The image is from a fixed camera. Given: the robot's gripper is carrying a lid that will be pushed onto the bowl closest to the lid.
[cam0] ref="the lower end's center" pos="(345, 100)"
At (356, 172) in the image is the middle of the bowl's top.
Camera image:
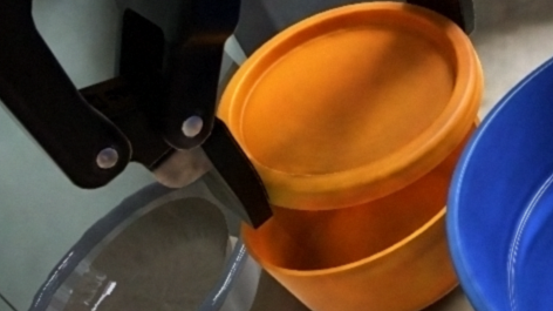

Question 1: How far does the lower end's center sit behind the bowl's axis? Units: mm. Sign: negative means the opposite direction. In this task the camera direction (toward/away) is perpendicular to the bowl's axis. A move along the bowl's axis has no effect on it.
12
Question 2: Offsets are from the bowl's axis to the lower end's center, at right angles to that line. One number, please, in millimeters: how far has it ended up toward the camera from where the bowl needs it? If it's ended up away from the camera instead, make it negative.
-12 mm
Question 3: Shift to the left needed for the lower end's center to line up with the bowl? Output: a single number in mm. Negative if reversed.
7
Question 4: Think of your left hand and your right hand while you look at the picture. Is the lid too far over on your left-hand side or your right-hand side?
It's too far over on the right-hand side.
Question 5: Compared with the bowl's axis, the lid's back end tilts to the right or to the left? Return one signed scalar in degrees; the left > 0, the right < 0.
-5
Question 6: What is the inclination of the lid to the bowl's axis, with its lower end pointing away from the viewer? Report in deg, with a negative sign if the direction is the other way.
15
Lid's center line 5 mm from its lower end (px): (340, 87)
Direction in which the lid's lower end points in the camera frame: [0.29, 0.67, 0.68]
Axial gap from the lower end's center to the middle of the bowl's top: 16 mm
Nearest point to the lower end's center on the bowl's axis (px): (332, 129)
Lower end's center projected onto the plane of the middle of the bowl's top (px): (367, 142)
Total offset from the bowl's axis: 14 mm
